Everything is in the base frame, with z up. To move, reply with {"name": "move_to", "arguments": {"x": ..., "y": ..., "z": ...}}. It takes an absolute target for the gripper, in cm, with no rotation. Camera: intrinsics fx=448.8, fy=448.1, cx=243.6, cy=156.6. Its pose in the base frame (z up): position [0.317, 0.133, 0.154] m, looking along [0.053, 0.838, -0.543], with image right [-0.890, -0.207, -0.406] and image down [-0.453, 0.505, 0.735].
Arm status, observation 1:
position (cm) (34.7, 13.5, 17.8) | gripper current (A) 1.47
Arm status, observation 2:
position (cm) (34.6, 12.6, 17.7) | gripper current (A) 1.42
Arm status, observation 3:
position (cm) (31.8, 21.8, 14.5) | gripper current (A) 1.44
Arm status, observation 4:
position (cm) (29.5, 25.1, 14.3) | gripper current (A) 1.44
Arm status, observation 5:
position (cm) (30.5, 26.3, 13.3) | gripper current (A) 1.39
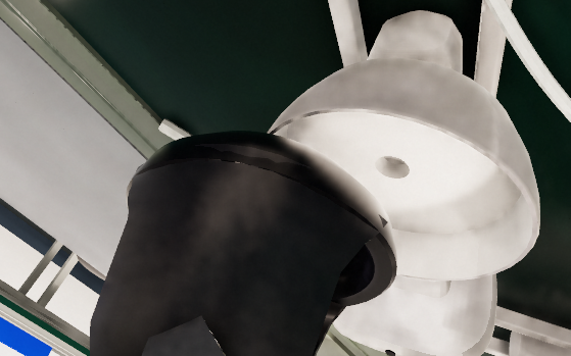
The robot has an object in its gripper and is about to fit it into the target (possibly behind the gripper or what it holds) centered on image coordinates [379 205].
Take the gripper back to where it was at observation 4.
{"name": "move_to", "arguments": {"x": 29.5, "y": 25.1, "z": 14.3}}

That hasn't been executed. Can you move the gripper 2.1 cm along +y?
{"name": "move_to", "arguments": {"x": 30.5, "y": 28.4, "z": 13.3}}

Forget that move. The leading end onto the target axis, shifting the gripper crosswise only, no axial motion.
{"name": "move_to", "arguments": {"x": 27.1, "y": 25.6, "z": 13.3}}
